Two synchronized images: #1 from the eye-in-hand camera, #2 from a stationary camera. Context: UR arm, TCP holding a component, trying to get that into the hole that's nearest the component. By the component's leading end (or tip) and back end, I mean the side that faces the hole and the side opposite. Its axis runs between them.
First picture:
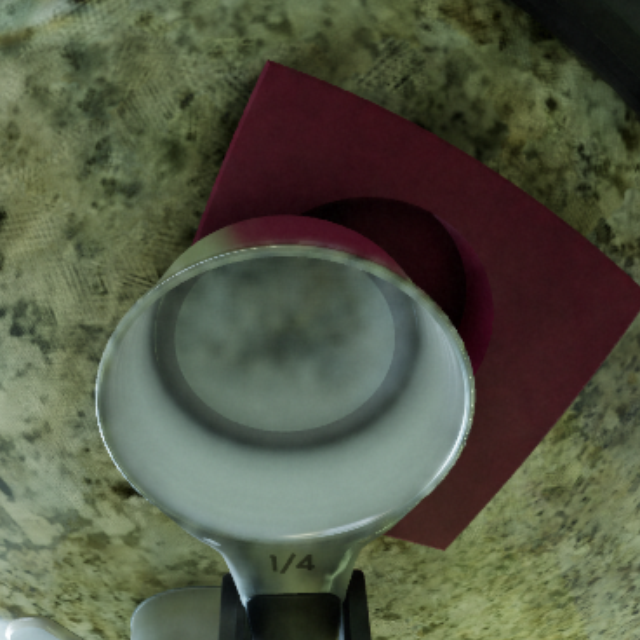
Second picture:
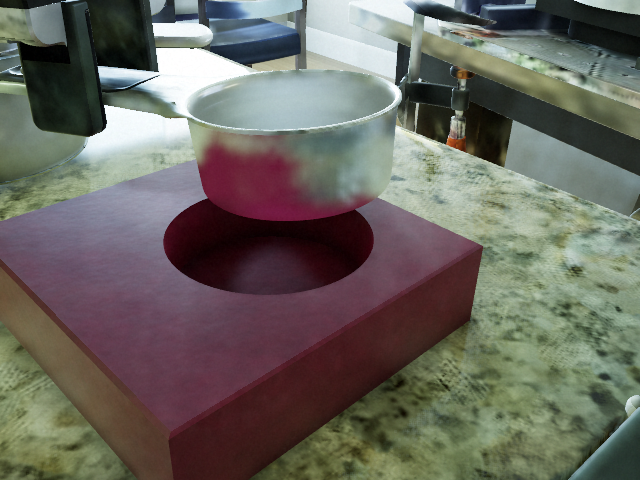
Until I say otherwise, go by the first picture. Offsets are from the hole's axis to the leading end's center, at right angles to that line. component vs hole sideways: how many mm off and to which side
17.0 mm, left
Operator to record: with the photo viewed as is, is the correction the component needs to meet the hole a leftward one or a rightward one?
Rightward
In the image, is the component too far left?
Yes
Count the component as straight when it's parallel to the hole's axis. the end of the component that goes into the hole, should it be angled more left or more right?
left
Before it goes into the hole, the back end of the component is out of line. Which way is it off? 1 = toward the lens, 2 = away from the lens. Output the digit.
2
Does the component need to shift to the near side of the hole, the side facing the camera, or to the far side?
far
